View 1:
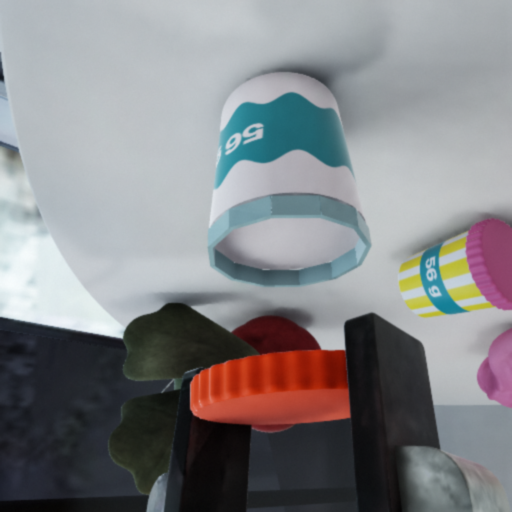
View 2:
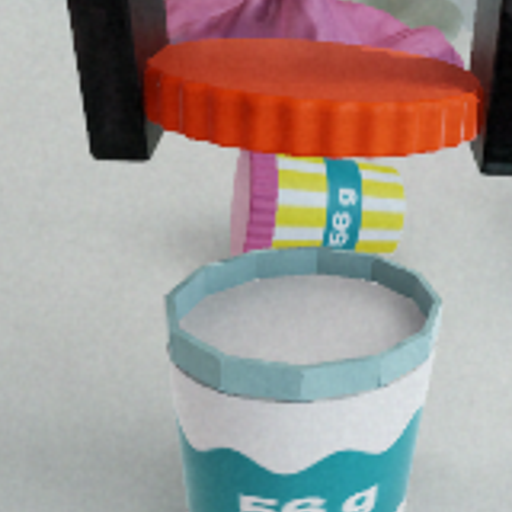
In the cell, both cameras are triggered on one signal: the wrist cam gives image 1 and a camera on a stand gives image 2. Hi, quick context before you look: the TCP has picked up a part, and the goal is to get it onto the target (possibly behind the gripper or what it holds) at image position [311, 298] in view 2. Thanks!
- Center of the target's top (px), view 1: (288, 256)
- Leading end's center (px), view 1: (294, 377)
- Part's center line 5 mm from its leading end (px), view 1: (296, 397)
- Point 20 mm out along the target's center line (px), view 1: (292, 324)
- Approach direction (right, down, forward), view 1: [-0.02, -0.89, 0.45]
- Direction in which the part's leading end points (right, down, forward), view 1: [-0.05, -0.89, 0.46]
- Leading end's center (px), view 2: (324, 113)
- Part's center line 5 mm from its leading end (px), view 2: (325, 83)
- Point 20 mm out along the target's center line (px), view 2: (315, 191)
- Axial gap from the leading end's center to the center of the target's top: 33.4 mm
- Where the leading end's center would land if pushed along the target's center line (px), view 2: (316, 296)
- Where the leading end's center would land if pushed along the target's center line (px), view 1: (287, 258)
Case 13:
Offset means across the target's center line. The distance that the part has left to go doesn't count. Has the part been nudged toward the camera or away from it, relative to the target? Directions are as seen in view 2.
Away from it
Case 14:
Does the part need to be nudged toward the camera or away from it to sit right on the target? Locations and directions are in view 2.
Toward it
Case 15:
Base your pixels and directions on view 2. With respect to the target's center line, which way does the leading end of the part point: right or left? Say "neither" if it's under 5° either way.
neither
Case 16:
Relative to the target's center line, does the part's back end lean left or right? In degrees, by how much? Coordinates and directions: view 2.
Left, 1.4°
